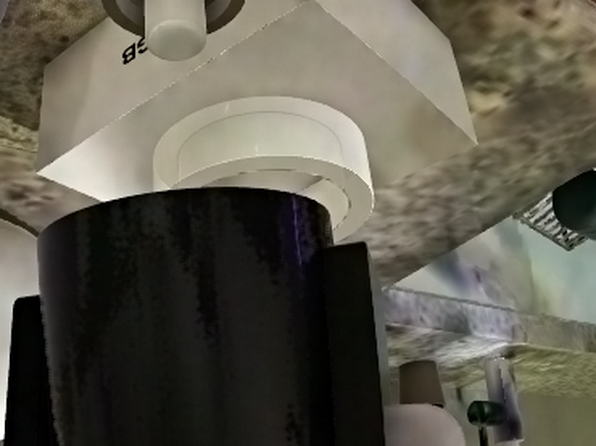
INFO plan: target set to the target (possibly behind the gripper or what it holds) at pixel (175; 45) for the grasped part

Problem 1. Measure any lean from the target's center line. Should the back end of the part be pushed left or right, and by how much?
Left, 3°
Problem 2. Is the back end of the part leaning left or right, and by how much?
Right, 3°
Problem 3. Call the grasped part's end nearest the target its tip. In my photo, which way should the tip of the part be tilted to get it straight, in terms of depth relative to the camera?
Away from the camera
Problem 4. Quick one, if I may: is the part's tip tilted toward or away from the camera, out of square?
Toward
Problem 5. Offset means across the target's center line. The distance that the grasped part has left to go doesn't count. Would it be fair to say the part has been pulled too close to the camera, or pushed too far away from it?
pushed
